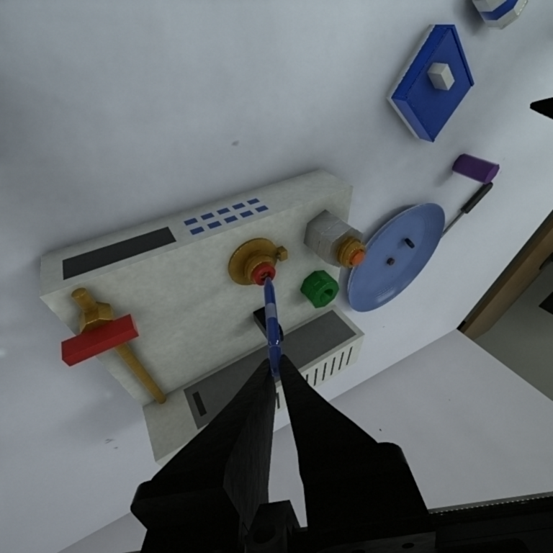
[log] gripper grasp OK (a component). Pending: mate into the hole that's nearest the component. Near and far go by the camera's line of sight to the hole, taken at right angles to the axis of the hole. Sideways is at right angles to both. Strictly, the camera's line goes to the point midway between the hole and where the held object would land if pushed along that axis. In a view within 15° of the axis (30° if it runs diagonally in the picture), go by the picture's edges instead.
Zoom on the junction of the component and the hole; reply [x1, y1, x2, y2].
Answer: [200, 230, 300, 330]
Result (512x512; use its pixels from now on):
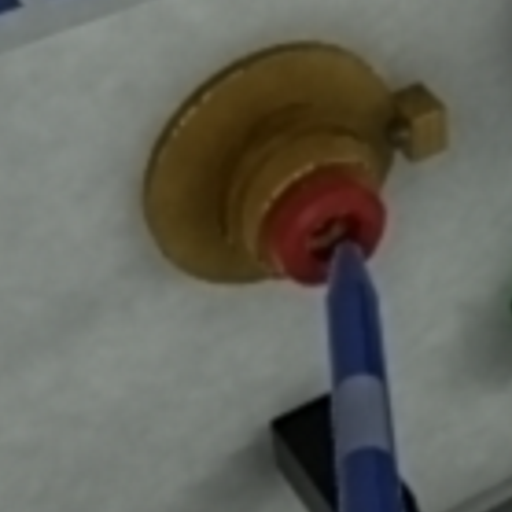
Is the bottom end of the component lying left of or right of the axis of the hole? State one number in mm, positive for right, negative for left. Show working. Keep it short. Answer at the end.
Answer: Leading end at [347, 248], hole at [338, 242]
Gap along the axis ≈ 2.0 mm
Pushed straight in, it lands at [340, 240]
Its miss has a component of 2.7 px right
Scale that way ≈ 6.76 px/mm
Offset = 2.7 / 6.76 = 0.4 mm
Answer: 0.4
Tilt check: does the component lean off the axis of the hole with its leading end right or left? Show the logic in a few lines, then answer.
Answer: Leading end at [347, 248]
30 mm back along its center line: [361, 403]
If it were straight, that would be at [458, 378]
The difference has a component of 89.1 px left
At about 7.55 px/mm, that's 89.1 / 7.55 = 11.8 mm
Its rear end leans asin(11.8 / 30) = 23° that way, so its leading end points right
Answer: right
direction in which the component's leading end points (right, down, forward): [-0.09, -0.67, 0.73]
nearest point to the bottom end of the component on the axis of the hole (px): [345, 250]
